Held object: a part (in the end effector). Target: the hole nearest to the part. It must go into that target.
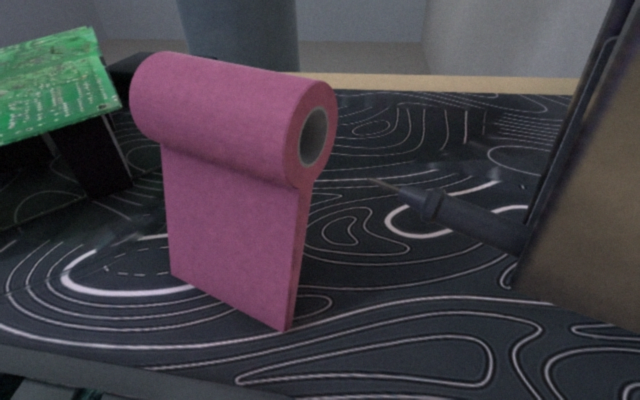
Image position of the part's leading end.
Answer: [366, 177]
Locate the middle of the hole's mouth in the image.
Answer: [314, 137]
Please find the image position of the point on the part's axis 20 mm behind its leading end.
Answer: [436, 206]
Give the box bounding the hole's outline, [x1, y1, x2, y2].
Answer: [299, 109, 326, 164]
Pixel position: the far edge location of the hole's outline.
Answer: [324, 141]
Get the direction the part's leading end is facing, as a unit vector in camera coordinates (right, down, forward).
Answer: [-0.87, -0.39, 0.30]
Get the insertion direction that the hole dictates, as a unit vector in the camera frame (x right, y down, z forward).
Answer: [-0.88, -0.30, 0.38]
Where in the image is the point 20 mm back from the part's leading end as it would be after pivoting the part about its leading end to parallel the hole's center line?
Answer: [439, 199]
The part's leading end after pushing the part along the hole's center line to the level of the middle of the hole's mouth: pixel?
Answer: [314, 162]
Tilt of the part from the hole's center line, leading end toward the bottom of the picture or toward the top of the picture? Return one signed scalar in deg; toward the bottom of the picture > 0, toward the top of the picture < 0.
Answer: -6
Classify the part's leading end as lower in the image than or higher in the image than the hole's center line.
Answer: lower
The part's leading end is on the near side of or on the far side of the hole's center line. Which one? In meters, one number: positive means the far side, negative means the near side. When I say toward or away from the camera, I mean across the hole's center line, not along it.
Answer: 0.0046
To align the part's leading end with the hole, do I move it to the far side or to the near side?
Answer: near side
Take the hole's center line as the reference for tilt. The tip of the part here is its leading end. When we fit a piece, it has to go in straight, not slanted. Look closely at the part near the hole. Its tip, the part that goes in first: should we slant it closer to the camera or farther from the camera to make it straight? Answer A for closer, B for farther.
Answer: B
